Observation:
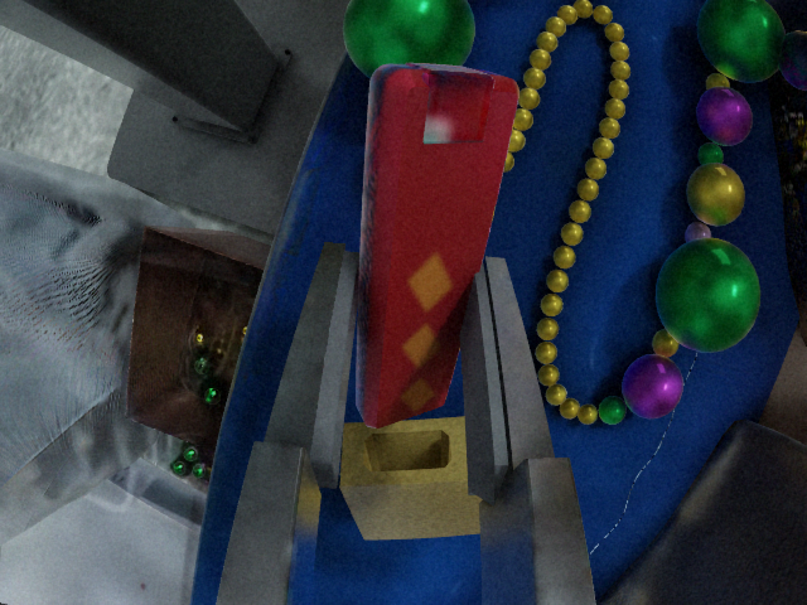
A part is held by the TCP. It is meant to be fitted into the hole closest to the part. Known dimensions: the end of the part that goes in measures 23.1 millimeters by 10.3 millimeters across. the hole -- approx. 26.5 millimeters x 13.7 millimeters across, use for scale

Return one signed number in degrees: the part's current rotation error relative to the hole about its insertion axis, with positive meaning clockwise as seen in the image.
-25
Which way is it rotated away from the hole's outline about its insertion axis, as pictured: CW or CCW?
CCW
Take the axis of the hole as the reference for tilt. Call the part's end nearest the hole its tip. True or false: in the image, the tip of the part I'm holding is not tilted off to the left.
False
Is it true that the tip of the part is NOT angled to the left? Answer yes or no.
no
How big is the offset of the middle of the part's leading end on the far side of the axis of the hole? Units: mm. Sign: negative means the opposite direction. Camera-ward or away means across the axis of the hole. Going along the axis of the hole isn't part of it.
-1
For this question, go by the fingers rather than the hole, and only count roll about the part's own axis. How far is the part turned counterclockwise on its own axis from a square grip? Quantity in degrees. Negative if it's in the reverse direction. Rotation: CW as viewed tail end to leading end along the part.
+27
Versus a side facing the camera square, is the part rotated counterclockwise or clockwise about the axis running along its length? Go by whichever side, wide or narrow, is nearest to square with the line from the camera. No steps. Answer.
counterclockwise
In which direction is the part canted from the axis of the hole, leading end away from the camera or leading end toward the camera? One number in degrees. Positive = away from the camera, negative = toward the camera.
+1
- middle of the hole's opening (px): (407, 450)
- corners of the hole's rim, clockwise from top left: (364, 433), (448, 429), (452, 467), (363, 471)
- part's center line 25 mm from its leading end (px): (411, 338)
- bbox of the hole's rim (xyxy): [363, 429, 452, 471]
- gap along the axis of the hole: 24 mm
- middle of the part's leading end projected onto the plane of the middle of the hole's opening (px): (406, 452)
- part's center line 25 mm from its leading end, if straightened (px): (393, 338)
